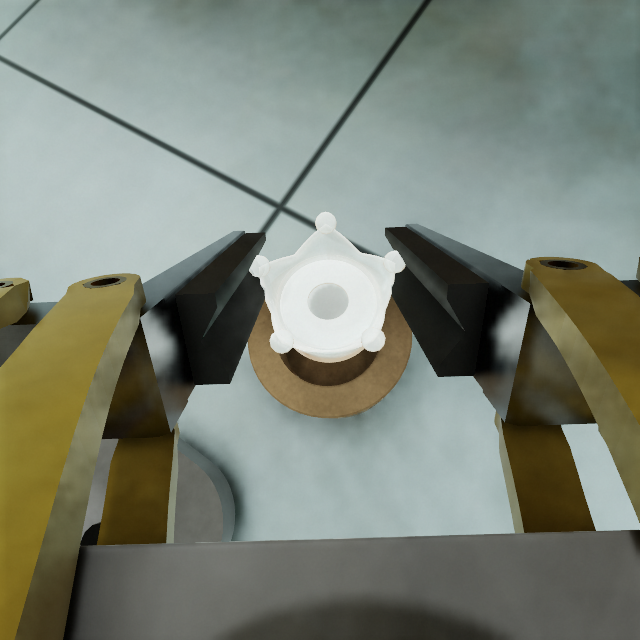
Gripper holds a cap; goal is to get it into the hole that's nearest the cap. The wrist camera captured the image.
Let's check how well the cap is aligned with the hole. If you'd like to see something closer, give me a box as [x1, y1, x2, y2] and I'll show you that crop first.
[280, 240, 470, 430]
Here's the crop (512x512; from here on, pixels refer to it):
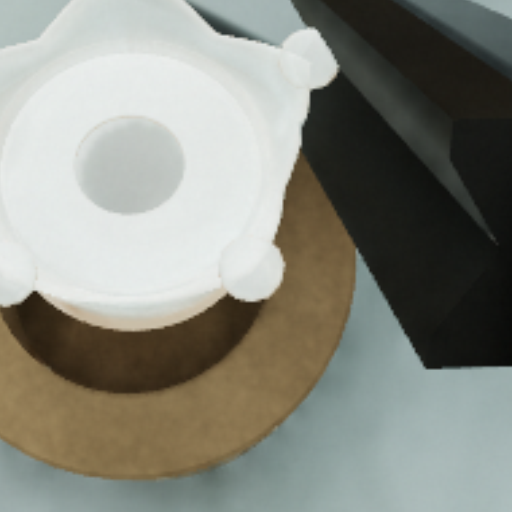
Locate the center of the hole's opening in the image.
(128, 248)
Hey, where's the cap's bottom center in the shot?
(133, 204)
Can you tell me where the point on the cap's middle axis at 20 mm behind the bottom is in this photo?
(127, 148)
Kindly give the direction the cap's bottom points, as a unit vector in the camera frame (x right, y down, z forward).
[0.06, 0.35, 0.93]
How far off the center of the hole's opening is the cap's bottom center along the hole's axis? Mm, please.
Hard to tell when looking along the axis: roughly 6 to 22 mm. A side view would help.
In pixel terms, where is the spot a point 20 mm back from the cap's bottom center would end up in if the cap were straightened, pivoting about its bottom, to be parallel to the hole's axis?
(119, 160)
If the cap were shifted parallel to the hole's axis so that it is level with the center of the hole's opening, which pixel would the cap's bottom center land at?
(138, 221)
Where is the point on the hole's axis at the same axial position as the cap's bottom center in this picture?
(122, 233)
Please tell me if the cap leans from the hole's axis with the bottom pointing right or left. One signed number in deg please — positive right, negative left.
-5
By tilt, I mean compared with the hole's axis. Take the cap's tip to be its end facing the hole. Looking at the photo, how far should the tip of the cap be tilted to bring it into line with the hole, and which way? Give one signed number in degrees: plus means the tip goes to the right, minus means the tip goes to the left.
5°
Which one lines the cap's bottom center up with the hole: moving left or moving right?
Left
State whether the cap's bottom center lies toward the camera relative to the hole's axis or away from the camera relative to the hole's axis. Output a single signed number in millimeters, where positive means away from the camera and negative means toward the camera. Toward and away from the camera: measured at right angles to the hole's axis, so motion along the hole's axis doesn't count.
3.7
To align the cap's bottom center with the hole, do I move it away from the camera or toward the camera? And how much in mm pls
3.7 mm toward
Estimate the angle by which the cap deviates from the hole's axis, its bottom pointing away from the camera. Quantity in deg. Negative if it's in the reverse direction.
-4
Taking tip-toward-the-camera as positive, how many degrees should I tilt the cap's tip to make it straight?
-4 degrees
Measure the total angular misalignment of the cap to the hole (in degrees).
6
